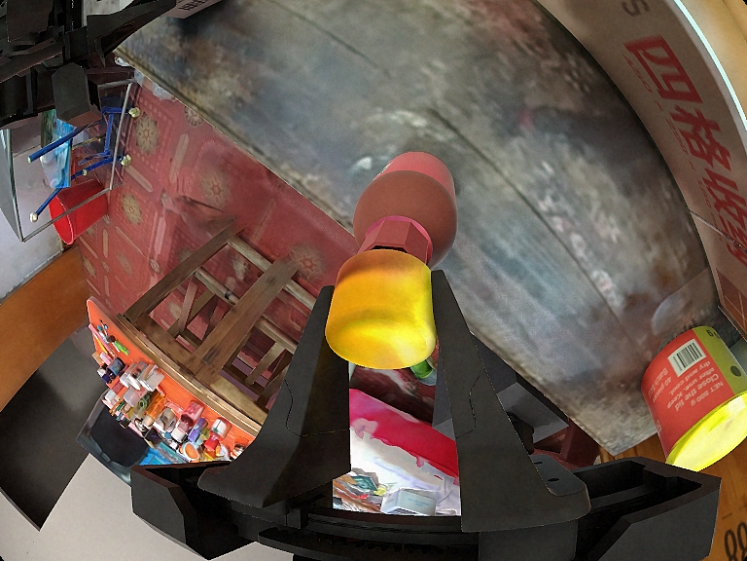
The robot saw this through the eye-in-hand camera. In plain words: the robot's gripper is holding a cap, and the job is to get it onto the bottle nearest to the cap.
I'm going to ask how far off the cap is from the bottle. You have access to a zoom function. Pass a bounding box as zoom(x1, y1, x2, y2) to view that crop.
zoom(280, 190, 480, 390)
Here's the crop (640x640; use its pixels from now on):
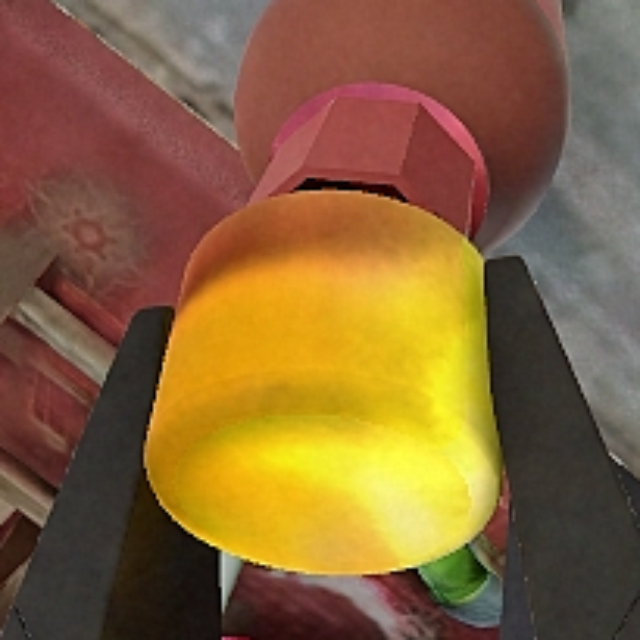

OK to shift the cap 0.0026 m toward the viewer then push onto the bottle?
No. That move goes the wrong way. Tilt the cap's tail end 9° to the left and 14° toward the viewer, pivoting on its leading end. Move the cap 0.0026 m away from the viewer. Then push it straight on.
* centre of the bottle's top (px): (348, 272)
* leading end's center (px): (340, 294)
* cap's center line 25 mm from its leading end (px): (321, 489)
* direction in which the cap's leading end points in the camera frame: [0.10, -0.73, 0.68]
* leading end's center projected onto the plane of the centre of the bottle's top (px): (353, 255)
